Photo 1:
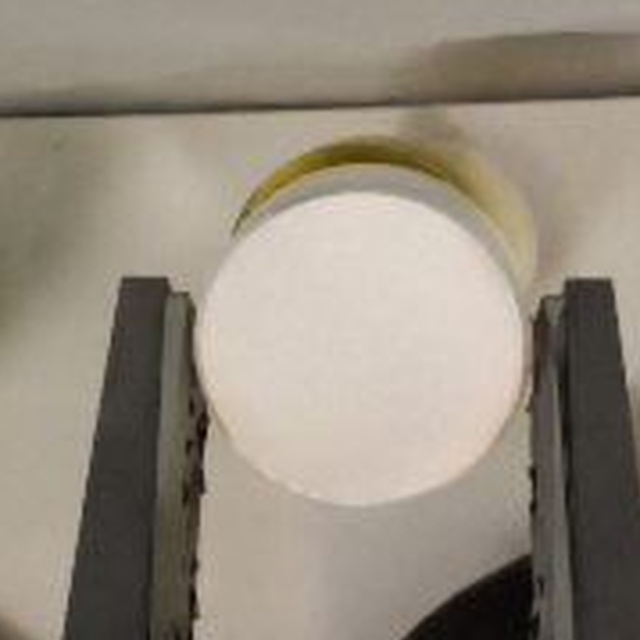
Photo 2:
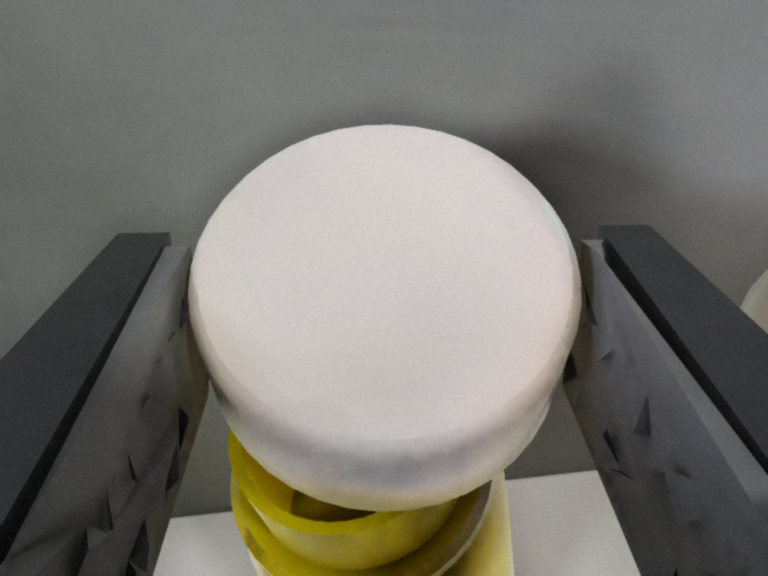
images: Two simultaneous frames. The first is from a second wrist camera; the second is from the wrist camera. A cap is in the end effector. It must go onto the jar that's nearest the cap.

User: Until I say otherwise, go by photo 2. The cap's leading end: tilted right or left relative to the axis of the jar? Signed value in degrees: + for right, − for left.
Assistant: -7
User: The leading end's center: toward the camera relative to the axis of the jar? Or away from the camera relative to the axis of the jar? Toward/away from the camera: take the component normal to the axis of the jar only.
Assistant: Toward
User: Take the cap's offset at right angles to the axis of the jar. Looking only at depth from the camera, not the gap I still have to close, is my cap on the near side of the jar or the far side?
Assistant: It's on the near side.
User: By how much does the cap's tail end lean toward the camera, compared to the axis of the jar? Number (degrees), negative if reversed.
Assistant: 9
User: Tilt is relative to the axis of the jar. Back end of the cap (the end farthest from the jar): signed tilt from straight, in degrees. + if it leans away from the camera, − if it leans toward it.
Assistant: -9°
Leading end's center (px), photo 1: (369, 317)
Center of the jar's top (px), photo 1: (333, 285)
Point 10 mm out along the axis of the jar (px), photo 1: (311, 293)
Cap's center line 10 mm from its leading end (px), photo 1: (363, 341)
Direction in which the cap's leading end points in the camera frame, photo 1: [0.07, -0.02, 1.00]
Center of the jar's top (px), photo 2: (341, 420)
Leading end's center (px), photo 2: (384, 346)
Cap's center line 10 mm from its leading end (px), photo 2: (384, 289)
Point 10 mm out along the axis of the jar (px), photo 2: (321, 373)
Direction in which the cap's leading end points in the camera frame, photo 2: [0.00, 0.53, 0.85]
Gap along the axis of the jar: 16.1 mm
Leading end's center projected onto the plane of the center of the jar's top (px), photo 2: (408, 428)
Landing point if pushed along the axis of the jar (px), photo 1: (398, 301)
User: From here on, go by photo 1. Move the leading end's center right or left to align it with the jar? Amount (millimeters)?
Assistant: Left, 7.4 mm
